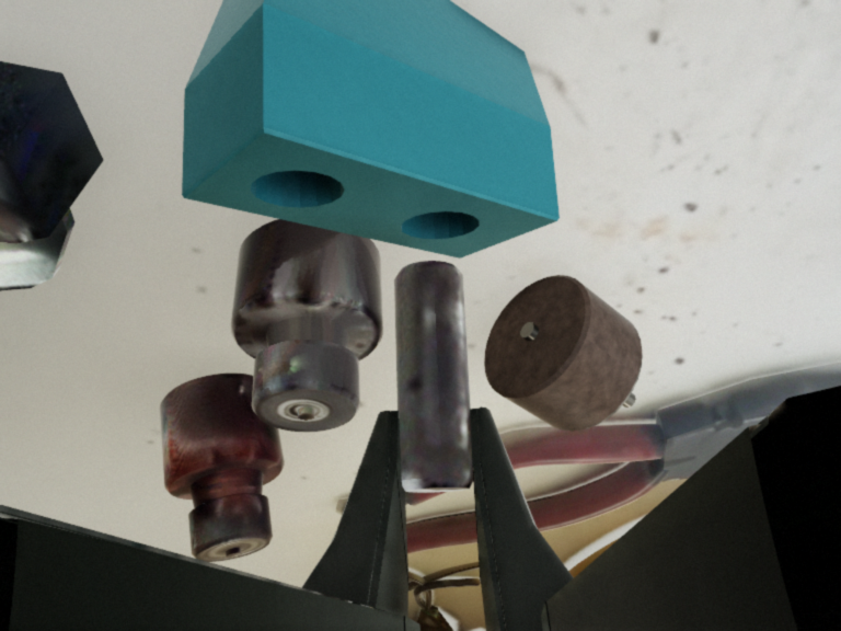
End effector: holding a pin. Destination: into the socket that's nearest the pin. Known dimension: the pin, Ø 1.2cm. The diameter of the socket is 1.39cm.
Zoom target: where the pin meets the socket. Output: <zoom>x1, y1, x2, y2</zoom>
<zoom>240, 160, 690, 610</zoom>
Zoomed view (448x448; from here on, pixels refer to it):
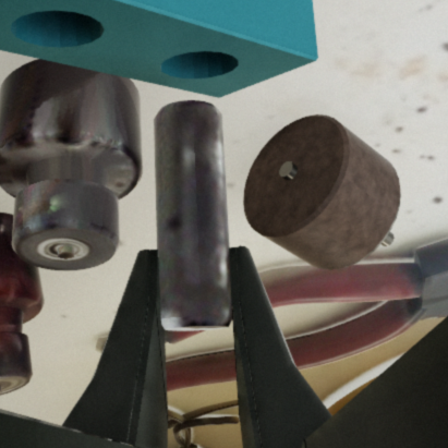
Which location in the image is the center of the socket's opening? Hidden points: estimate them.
(199, 65)
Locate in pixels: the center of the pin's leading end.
(188, 111)
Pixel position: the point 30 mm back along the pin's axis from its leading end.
(195, 281)
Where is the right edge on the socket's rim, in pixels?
(238, 63)
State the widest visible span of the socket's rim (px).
78 px
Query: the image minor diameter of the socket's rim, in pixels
27 px
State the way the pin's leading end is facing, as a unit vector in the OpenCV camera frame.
[-0.04, -0.95, 0.31]
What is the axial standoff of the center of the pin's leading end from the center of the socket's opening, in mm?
8.2 mm
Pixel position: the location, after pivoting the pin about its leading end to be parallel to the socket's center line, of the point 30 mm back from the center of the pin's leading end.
(197, 282)
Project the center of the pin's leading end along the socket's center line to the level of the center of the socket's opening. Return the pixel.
(185, 67)
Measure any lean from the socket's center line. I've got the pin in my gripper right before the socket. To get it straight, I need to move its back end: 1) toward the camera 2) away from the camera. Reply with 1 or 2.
2
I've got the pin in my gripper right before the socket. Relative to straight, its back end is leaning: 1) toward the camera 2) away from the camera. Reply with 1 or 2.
1
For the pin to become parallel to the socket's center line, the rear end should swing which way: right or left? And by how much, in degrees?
Right, 1°
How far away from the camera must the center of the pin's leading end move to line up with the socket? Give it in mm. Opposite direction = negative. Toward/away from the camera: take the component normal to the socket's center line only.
-0.5
